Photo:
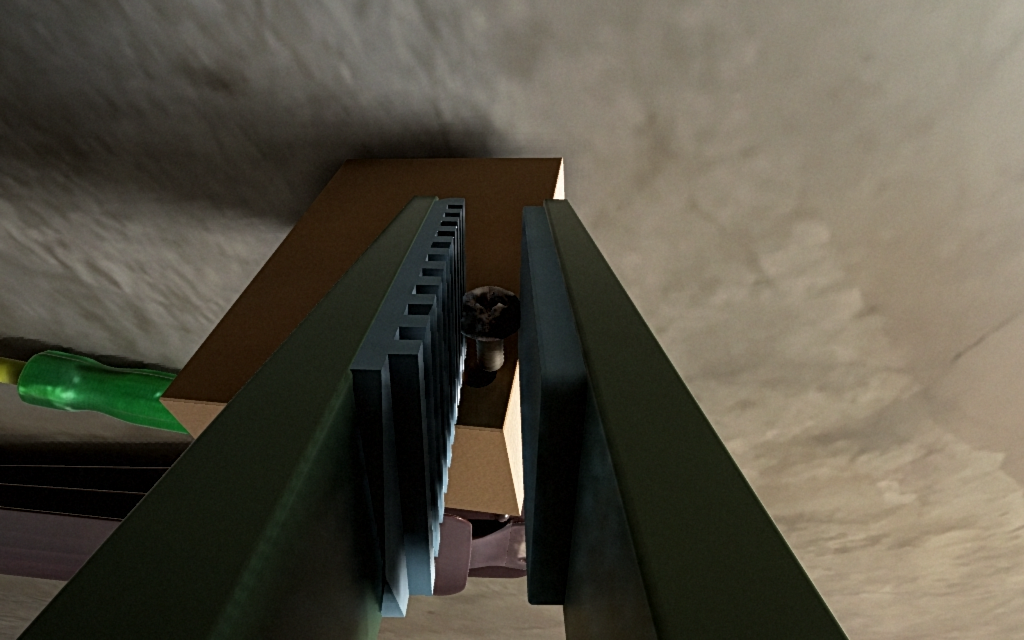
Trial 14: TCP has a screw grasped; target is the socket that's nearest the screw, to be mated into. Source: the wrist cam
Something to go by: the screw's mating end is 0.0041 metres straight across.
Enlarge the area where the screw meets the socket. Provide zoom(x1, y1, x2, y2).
zoom(430, 240, 580, 390)
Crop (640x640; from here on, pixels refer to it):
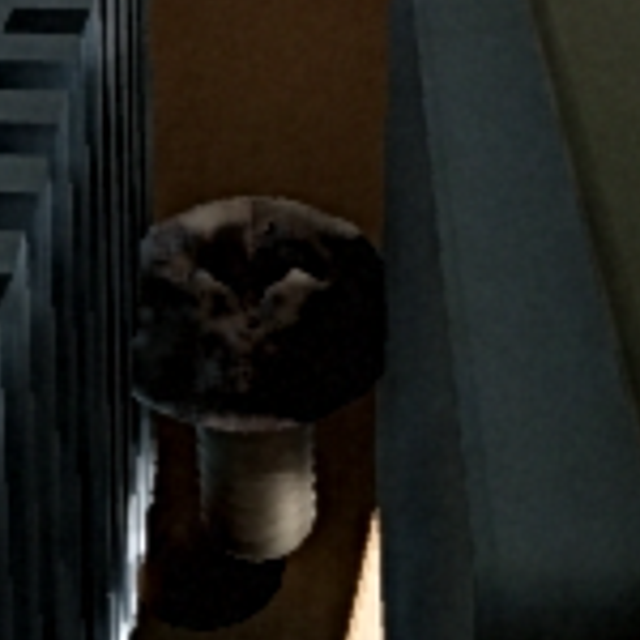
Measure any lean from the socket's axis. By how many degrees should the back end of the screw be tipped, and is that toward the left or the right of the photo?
6°, toward the left.
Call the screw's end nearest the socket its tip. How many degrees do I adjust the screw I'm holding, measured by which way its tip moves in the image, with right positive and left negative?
6°
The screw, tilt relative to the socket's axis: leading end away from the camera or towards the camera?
away
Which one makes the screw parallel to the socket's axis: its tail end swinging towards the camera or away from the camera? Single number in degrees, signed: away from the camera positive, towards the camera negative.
2
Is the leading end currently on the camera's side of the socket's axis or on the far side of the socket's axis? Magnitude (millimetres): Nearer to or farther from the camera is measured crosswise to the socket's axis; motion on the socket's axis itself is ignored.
far side, 0.3 mm
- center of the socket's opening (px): (210, 570)
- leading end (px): (258, 522)
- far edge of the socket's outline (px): (199, 515)
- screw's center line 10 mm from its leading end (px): (252, 333)
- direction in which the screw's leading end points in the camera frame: [-0.01, 0.70, 0.71]
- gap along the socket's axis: 1.8 mm
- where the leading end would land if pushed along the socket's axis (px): (264, 552)
